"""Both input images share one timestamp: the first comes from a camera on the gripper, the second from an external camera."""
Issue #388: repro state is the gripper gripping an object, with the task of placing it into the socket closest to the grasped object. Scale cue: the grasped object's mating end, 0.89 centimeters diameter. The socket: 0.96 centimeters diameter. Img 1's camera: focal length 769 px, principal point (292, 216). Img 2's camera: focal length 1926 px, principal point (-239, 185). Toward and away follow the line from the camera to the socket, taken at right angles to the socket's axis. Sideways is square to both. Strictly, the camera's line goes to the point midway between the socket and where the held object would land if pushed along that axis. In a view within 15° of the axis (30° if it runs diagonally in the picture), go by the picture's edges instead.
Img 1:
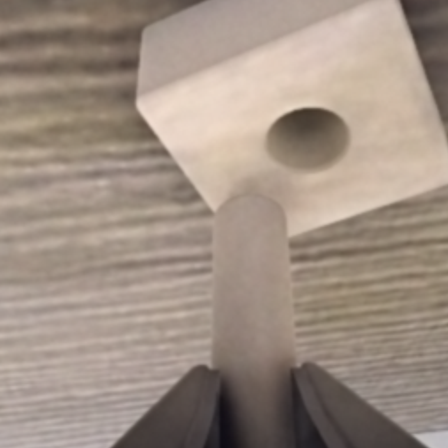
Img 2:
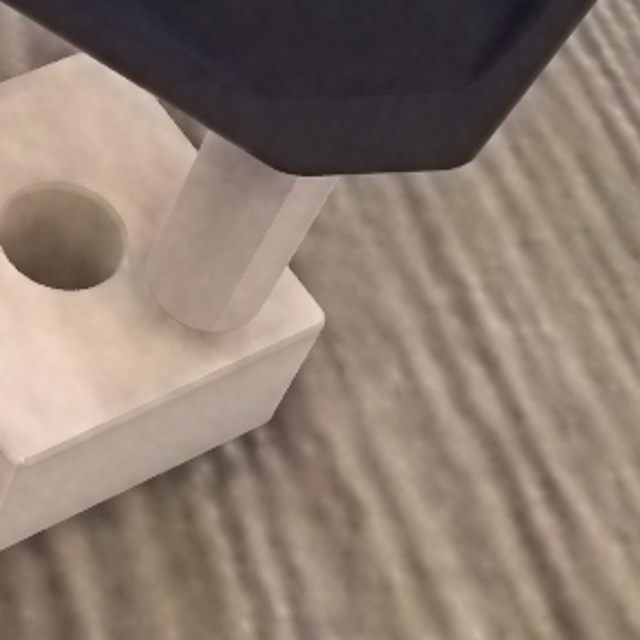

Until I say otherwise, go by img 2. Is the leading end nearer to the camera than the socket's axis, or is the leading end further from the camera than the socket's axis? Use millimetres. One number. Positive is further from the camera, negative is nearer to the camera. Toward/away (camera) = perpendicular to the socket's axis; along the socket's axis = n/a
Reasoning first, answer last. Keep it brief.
Img 2: leading end at (203, 284), socket at (63, 232)
Img 1: leading end at (250, 217), socket at (308, 143)
Let g be the gap along the axis, d the offset away from img 2's camera, and s the offset to the right in img 2
s ≈ 10.9 mm
In img 2 it looks -0.3 mm out along the axis: 0.61 g + 0.79 d - 0.05 s = -0.3
In img 1 it looks -8.2 mm across the axis (right is positive): 0.8 d - 0.6 s = -8.2
Solving: g = 3.1 mm, d = -2.1 mm
So: -2.1
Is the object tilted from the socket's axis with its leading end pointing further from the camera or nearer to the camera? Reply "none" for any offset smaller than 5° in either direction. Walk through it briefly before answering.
Leading end at (203, 284)
10 mm back along its center line: (243, 207)
If it were straight, that would be at (241, 203)
The difference has a component of 2.6 px nearer to the camera
At about 11.18 px/mm, that's 2.6 / 11.18 = 0.2 mm
Its rear end leans asin(0.2 / 10) = 1° that way, so its leading end points further from the camera
So: none
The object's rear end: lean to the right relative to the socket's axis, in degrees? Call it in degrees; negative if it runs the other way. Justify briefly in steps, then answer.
Leading end at (203, 284)
10 mm back along its center line: (243, 207)
If it were straight, that would be at (241, 203)
The difference has a component of 3.7 px to the right
At about 14.96 px/mm, that's 3.7 / 14.96 = 0.2 mm
Its rear end leans asin(0.2 / 10) = 1° that way, so its leading end points to the left
So: 1
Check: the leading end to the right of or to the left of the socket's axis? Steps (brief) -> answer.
Leading end at (203, 284), socket at (63, 232)
Gap along the axis ≈ 3.2 mm
Pushed straight in, it lands at (192, 308)
Its miss has a component of 147.8 px to the right
Scale that way ≈ 13.58 px/mm
Offset = 147.8 / 13.58 = 10.9 mm
So: right
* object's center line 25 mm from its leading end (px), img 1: (253, 402)
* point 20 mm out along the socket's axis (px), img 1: (327, 276)
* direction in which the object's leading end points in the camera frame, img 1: [-0.05, -0.73, 0.68]
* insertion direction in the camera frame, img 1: [-0.08, -0.72, 0.69]
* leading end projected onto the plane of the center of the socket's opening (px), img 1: (249, 198)
